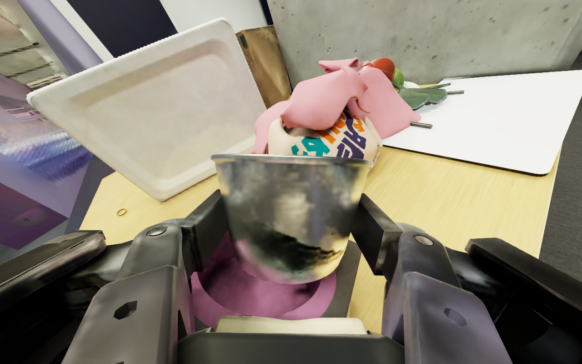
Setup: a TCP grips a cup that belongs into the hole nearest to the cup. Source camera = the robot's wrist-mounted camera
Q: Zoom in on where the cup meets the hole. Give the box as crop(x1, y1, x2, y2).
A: crop(160, 64, 460, 364)
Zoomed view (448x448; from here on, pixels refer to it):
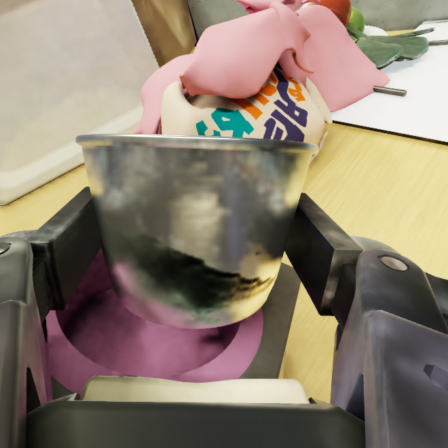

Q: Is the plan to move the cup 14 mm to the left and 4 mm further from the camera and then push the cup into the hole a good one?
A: No. Tilt the cup's tail end 9° to the right and 11° nearer to the camera, pivoting on its leading end. Then make that move, and push it straight in.

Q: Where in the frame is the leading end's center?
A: (191, 280)

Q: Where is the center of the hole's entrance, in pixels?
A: (155, 283)

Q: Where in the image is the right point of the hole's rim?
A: (241, 300)

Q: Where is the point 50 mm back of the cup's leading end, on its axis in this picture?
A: (196, 149)

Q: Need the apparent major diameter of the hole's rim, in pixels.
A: 187 px

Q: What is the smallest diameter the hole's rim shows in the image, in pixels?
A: 141 px

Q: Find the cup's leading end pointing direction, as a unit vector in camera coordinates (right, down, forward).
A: [-0.04, 0.99, 0.09]

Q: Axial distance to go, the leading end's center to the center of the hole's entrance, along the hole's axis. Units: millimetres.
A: 8 mm

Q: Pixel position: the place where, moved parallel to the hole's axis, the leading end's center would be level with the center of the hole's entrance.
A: (187, 296)

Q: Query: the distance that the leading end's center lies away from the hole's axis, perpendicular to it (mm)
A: 14 mm
